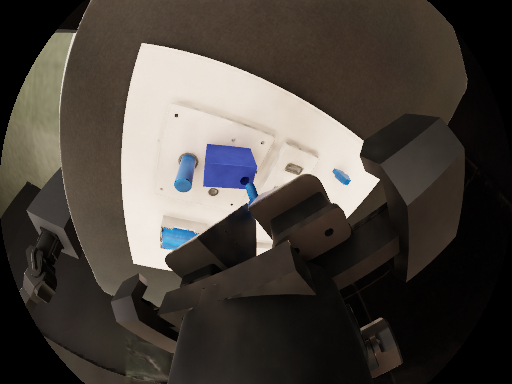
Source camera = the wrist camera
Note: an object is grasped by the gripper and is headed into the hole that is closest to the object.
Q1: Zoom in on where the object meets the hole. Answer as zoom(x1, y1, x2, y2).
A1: zoom(210, 130, 310, 230)
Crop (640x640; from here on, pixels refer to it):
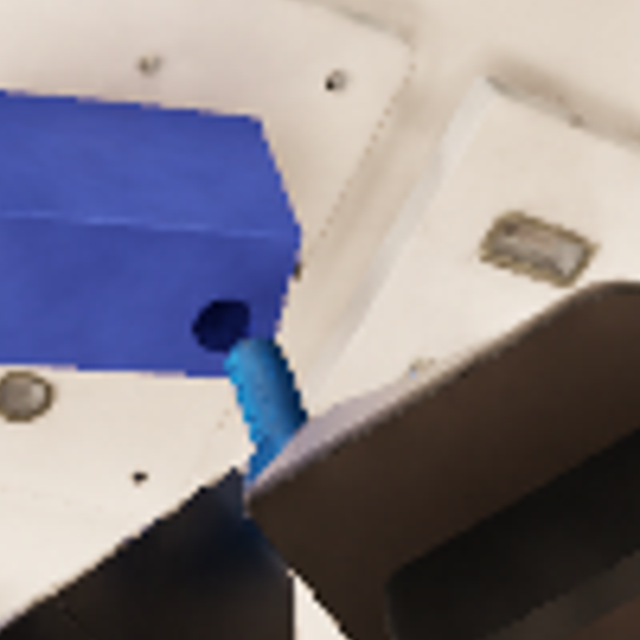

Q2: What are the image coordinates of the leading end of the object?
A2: (254, 358)

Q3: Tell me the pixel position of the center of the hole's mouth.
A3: (224, 326)

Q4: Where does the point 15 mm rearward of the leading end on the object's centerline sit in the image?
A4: (282, 436)

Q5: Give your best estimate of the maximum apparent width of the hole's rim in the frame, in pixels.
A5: 65 px

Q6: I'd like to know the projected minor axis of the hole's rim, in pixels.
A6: 52 px

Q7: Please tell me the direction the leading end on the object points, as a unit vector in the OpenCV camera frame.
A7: [-0.26, -0.69, 0.68]

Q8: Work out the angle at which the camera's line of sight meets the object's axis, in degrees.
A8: 45°

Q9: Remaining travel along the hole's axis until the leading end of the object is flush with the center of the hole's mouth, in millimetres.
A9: 6 mm

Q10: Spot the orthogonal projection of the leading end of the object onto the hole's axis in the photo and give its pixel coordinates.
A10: (231, 352)

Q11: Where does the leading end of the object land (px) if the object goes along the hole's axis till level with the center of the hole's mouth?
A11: (247, 331)

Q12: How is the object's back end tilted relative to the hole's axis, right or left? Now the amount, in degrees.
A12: right, 3°
